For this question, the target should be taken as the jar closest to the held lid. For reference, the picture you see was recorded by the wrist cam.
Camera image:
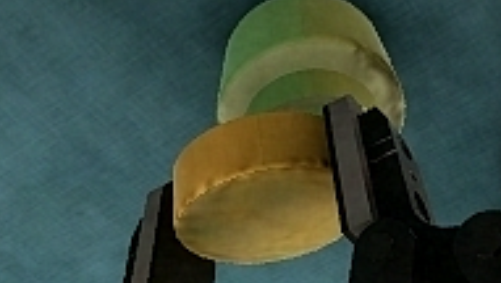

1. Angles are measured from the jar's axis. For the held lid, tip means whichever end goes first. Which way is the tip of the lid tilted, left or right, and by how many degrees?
Left, 6 degrees
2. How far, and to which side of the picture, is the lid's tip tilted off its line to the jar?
6° to the left
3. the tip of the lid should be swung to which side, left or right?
right
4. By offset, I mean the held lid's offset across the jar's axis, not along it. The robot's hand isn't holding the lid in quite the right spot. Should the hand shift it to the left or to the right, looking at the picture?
It should shift it to the right.
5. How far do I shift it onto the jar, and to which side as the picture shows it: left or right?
13.8 mm to the right
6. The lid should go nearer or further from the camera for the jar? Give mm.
Further, 8.3 mm.
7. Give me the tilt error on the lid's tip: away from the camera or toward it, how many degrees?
Toward the camera, 18°
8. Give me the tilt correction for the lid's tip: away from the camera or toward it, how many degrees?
Away from the camera, 18°
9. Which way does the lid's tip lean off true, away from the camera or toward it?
Toward
